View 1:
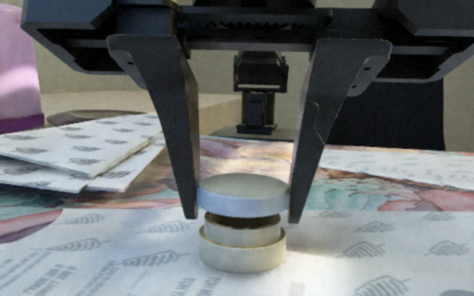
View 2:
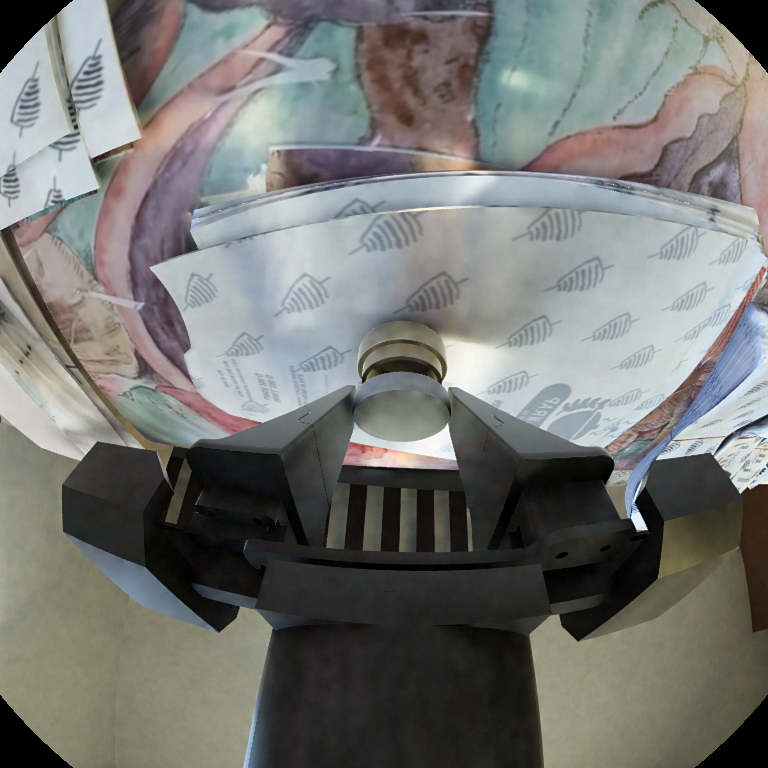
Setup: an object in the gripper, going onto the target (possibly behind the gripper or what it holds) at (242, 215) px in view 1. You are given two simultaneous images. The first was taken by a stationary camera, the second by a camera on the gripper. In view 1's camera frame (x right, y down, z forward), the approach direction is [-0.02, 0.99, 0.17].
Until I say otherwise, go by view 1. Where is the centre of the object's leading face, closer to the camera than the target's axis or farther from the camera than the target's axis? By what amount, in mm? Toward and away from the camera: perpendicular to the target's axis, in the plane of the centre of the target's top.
2.9 mm closer

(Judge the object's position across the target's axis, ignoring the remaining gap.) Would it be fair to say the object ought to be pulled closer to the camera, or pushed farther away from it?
pushed

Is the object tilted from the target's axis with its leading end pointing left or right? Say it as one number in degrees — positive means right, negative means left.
-0.2
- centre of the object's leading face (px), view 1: [242, 202]
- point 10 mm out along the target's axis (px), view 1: [243, 194]
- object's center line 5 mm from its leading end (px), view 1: [243, 191]
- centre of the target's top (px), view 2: [401, 384]
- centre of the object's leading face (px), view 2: [401, 402]
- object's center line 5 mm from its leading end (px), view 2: [401, 412]
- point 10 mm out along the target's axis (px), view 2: [401, 403]
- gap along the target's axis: 7.1 mm
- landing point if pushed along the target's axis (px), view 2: [402, 388]
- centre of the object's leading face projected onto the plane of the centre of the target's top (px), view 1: [242, 218]
